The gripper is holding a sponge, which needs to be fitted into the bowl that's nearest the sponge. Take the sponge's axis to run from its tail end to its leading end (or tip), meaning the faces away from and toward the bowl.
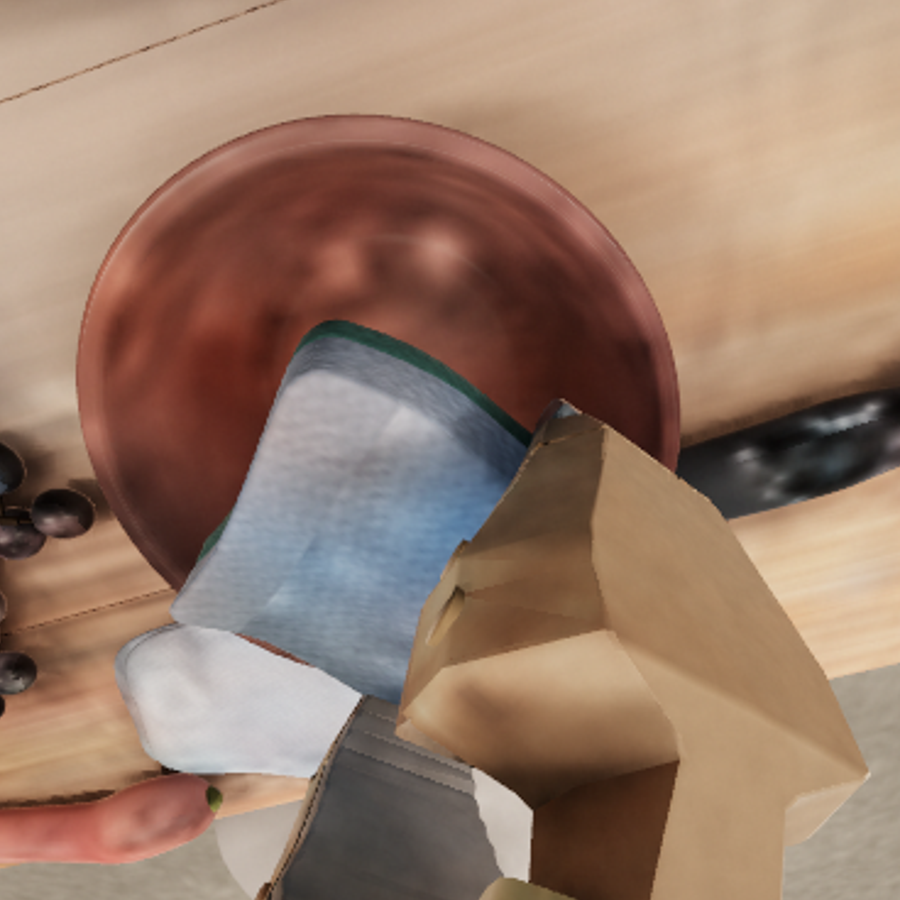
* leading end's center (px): (486, 544)
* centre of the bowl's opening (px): (392, 472)
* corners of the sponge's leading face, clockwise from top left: (326, 292), (747, 543), (584, 700), (202, 544)
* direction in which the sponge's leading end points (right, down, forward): [-0.08, -0.61, 0.79]
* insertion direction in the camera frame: [-0.06, -0.59, 0.80]
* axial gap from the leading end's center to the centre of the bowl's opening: 15.3 mm
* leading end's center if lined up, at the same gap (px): (387, 503)
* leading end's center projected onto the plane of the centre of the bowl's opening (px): (483, 511)
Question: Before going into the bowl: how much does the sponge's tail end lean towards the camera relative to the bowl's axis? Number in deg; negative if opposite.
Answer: -1.0
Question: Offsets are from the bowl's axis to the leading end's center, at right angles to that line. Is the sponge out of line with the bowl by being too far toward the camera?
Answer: No
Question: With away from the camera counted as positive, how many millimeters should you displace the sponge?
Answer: -10.9 mm
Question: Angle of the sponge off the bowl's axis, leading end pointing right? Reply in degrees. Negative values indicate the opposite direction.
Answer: -1.6
